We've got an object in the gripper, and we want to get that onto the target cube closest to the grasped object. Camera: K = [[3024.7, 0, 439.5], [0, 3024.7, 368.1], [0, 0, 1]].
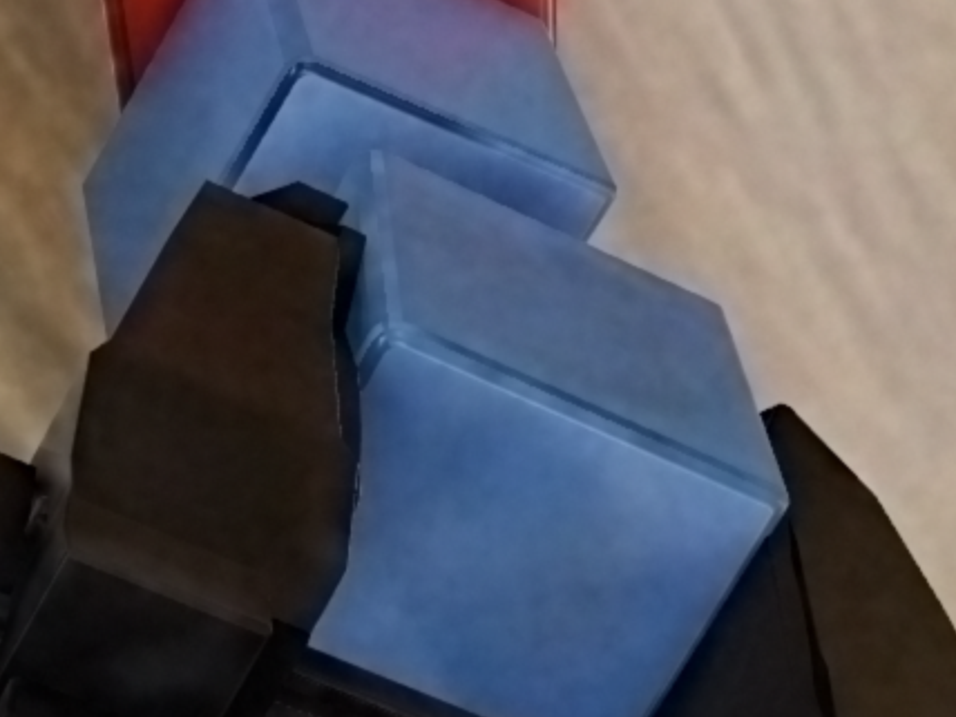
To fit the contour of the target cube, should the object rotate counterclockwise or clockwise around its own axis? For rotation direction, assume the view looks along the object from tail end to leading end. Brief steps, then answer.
Across its leading end, its midline runs from [269, 314] to [628, 473]
Matched to the target cube, that would run from [271, 310] to [626, 477]
So it's rolled about 2° counterclockwise
Answer: clockwise
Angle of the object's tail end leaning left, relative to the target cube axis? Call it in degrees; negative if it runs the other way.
4
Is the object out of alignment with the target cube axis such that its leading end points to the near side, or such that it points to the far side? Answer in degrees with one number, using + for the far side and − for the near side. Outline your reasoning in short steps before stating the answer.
Leading end at [451, 395]
20 mm back along its center line: [472, 528]
If it were straight, that would be at [502, 561]
The difference has a component of 37.4 px to the near side
At about 11.81 px/mm, that's 37.4 / 11.81 = 3.2 mm
Its tail end leans asin(3.2 / 20) = 9° that way, so its leading end points to the far side
Answer: 9
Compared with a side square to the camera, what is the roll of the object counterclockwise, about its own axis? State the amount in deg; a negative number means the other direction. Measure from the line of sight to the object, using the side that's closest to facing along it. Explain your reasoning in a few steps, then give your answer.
Across its leading end, its midline runs from [269, 314] to [628, 473]
Square to the camera, that would run from [250, 426] to [653, 364]
So it's rolled about 35° clockwise
Answer: -35
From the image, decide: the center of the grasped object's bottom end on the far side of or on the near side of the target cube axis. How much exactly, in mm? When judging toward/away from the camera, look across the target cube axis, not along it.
3.1 mm to the far side
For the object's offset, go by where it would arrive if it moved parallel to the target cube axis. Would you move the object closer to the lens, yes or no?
Yes
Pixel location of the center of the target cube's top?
[366, 284]
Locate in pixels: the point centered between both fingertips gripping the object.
[480, 444]
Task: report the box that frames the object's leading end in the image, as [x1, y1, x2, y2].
[179, 139, 728, 630]
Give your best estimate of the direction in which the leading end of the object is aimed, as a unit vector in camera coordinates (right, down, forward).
[-0.06, -0.43, 0.90]
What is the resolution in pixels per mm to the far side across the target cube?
11.2
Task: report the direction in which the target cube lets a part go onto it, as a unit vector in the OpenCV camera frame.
[-0.16, -0.55, 0.82]
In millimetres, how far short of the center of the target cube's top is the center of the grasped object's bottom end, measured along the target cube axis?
12.7 mm
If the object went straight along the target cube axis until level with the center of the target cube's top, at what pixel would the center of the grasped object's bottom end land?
[423, 302]
